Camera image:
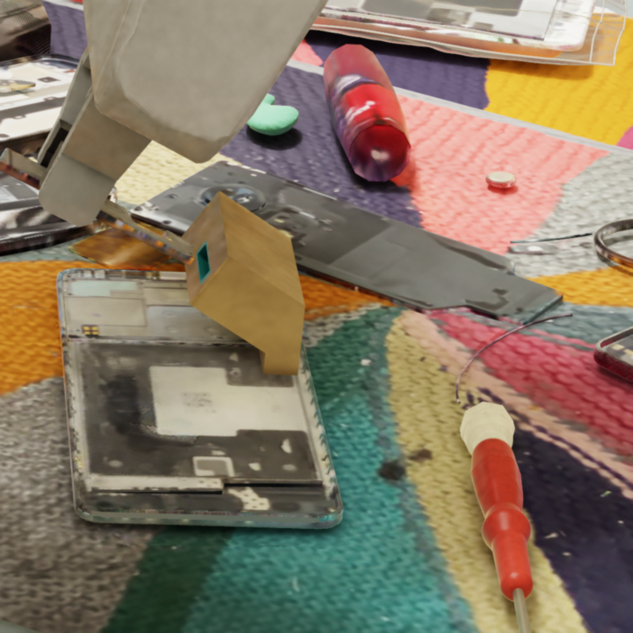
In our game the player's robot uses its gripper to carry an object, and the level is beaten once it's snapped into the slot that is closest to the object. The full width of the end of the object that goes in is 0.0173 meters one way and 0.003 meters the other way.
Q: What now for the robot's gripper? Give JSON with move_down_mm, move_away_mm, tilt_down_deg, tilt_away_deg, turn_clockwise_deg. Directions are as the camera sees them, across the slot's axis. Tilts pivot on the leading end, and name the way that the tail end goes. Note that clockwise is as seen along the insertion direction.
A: {"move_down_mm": 0.0, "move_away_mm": 4.7, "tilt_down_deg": -6, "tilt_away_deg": -7, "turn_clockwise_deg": 7}
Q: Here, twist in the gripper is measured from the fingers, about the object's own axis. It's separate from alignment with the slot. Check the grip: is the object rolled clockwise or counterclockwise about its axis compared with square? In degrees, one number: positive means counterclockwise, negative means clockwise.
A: -1
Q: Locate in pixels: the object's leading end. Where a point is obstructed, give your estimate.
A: (195,257)
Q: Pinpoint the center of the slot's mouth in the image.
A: (203,262)
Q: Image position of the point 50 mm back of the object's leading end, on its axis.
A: (48,181)
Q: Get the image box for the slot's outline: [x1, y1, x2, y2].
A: [197, 243, 209, 281]
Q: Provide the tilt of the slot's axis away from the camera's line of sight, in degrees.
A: 72°
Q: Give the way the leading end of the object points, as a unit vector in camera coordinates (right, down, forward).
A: [0.86, 0.45, 0.23]
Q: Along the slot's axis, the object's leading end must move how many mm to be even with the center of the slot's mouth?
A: 4.5 mm
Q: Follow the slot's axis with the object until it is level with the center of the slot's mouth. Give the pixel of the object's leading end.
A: (207,264)
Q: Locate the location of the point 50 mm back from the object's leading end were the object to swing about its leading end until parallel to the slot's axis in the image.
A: (60,168)
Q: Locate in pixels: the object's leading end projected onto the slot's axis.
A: (191,254)
